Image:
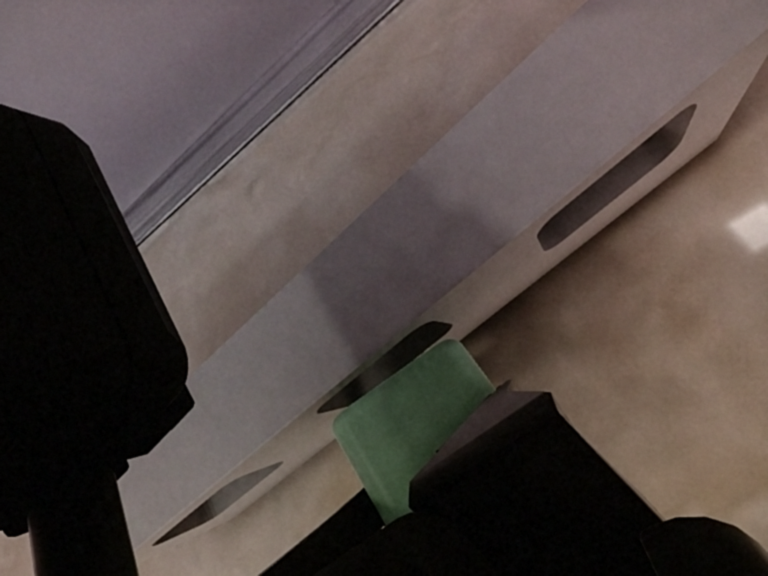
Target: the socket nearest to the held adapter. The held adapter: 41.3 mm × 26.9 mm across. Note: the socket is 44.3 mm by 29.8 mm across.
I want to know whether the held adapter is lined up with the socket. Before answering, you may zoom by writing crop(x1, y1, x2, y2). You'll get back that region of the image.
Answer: crop(270, 250, 510, 490)
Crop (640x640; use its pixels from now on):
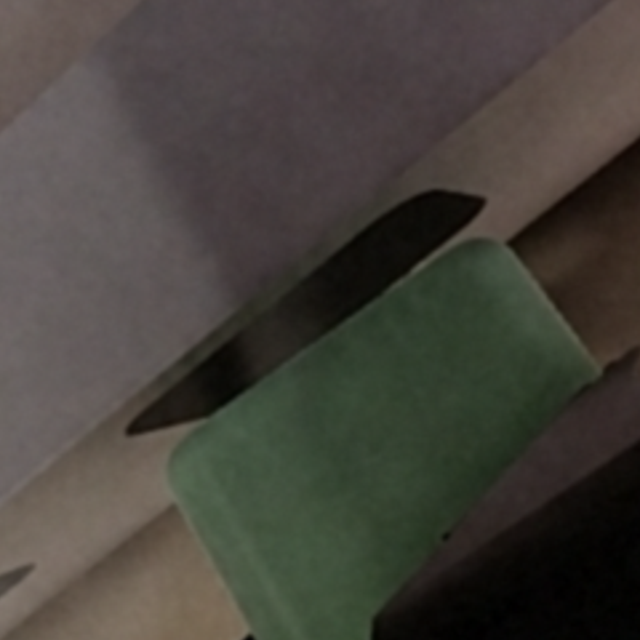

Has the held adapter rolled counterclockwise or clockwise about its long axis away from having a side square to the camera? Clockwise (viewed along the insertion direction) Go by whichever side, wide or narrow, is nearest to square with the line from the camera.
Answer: counterclockwise

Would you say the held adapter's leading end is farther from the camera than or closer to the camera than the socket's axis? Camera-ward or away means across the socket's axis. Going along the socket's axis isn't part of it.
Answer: closer

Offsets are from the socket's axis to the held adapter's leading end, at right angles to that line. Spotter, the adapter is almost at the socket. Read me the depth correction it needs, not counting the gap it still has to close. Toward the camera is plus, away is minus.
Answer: -5.7 mm

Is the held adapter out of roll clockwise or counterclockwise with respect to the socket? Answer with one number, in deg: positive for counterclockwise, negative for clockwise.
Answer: -16.3

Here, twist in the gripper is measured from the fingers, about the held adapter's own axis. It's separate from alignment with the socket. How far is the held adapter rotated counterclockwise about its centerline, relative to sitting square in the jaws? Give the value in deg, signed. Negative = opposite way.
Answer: -19.5

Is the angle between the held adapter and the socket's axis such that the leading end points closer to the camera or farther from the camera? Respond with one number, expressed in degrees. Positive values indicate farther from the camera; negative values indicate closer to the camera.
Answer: 0.4

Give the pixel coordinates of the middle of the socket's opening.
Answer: (312, 314)

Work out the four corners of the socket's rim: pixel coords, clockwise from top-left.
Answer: (102, 444), (417, 185), (500, 199), (234, 411)

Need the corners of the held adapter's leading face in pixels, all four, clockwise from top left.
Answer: (144, 457), (483, 217), (495, 262), (215, 461)

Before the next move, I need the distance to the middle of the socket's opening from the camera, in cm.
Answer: 13.7 cm

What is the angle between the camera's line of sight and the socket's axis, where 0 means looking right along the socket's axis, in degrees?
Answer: 78.0 deg

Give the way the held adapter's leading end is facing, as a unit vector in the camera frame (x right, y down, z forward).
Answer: [-0.54, -0.76, 0.36]

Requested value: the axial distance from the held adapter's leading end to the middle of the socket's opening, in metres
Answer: 0.0059 m

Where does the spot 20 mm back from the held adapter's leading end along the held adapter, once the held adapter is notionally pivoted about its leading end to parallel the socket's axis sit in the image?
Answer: (446, 517)

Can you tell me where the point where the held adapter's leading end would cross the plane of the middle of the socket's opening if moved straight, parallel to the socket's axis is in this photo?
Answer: (306, 305)
